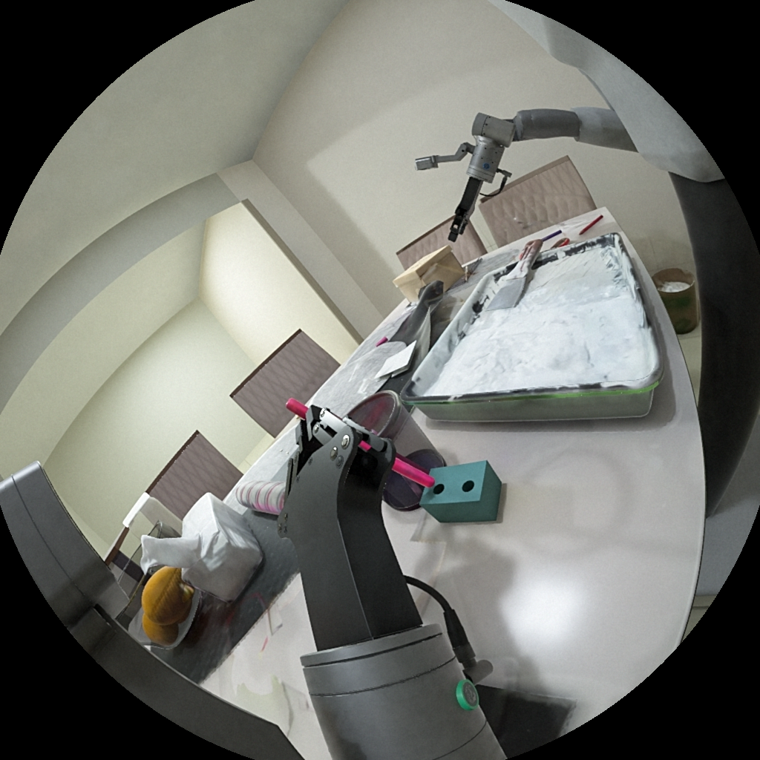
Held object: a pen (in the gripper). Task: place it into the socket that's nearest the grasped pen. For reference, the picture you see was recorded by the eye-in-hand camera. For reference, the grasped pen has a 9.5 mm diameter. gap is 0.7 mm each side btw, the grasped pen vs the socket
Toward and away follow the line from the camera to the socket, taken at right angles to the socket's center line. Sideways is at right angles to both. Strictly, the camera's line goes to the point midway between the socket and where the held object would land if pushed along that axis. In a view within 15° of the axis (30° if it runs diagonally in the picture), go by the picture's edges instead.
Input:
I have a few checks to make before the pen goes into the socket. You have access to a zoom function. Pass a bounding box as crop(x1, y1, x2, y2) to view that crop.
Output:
crop(370, 420, 470, 520)
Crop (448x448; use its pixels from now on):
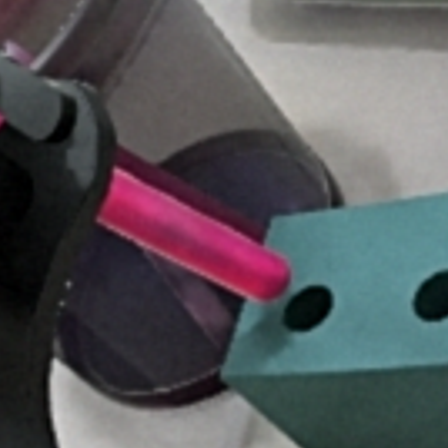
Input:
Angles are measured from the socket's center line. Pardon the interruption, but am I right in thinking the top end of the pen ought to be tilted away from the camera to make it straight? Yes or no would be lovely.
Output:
No
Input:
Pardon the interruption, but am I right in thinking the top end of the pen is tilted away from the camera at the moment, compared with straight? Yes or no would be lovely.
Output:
Yes
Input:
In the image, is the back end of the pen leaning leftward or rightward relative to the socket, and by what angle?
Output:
Leftward, 16°
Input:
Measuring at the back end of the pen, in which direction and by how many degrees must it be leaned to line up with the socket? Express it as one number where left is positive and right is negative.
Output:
-16°
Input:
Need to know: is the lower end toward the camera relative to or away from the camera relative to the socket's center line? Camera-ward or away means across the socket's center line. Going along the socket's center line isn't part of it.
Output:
Away
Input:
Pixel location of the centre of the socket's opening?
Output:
[307, 308]
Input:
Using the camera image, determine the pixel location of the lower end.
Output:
[278, 283]
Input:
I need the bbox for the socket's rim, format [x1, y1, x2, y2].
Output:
[282, 284, 333, 333]
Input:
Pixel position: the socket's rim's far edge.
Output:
[294, 294]
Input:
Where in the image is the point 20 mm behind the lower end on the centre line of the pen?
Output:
[195, 241]
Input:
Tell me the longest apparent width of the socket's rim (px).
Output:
58 px
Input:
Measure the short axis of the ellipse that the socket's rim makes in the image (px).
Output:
40 px
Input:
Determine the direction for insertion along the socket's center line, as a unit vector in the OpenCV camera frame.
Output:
[0.60, 0.73, 0.34]
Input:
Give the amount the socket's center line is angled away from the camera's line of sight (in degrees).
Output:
45°
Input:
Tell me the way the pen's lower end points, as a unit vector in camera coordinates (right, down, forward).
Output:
[0.82, 0.53, 0.23]
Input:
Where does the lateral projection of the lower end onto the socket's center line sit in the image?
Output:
[288, 288]
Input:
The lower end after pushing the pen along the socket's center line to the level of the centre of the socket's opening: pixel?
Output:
[297, 303]
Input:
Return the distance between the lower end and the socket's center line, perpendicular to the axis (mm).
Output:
3.0 mm
